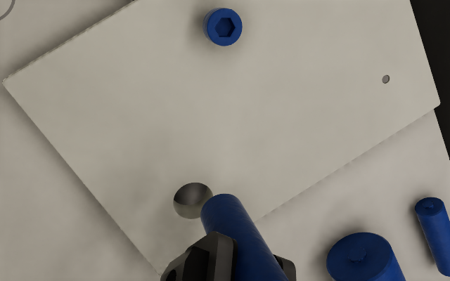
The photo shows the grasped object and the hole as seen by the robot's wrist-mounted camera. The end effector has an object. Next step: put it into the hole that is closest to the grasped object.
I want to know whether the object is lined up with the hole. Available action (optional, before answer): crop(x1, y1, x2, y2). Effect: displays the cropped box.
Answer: crop(110, 71, 320, 281)
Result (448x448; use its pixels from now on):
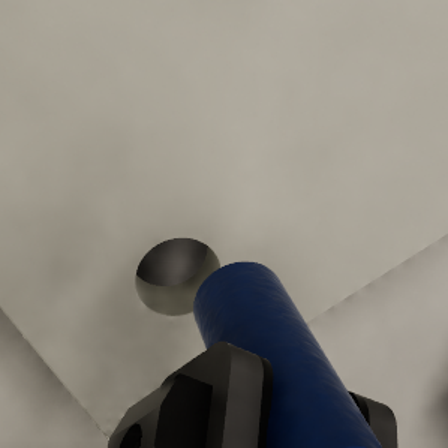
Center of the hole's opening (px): (178,277)
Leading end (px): (238,301)
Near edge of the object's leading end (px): (222,264)
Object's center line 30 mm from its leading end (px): (292,409)
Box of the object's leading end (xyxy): [192, 259, 282, 342]
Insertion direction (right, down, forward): [-0.25, -0.33, 0.91]
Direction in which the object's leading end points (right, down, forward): [-0.26, -0.34, 0.91]
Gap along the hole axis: 24.0 mm
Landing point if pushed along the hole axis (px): (208,241)
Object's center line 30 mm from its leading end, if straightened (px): (290,407)

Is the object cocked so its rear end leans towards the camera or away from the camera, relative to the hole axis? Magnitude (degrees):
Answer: Away, 1°

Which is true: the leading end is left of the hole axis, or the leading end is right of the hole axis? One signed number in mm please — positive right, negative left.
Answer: 8.2

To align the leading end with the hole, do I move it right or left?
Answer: Left

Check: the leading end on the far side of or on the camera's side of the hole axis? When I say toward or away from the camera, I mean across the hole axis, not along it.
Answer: Camera's side

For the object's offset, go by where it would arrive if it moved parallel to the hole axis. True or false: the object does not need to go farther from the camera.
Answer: False
